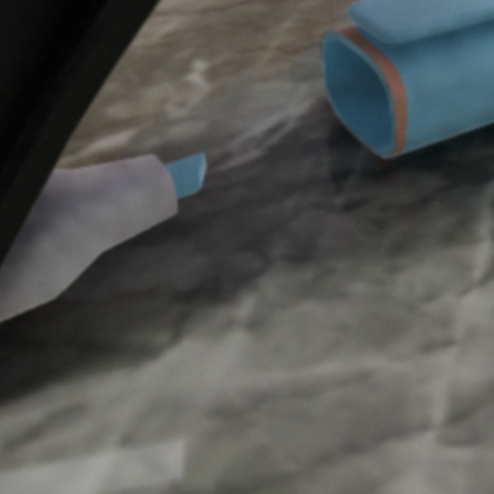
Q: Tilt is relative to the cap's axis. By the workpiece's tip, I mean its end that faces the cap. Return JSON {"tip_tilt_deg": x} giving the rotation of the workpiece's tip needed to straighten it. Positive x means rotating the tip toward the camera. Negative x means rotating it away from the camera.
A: {"tip_tilt_deg": 3.1}

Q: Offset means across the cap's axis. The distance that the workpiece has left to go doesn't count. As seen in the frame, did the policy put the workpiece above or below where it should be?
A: Below

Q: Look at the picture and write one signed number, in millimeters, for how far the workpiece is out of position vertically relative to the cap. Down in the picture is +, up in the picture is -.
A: +3.4 mm

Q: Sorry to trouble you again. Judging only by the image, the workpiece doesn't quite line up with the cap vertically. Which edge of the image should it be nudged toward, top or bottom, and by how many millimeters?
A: Top, 3.4 mm

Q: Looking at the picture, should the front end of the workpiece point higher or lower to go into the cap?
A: lower

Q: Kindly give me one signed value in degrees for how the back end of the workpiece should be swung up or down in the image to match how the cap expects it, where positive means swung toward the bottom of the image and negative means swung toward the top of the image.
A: -1.6°

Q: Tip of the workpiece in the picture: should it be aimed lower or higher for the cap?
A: lower

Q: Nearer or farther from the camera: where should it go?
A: farther
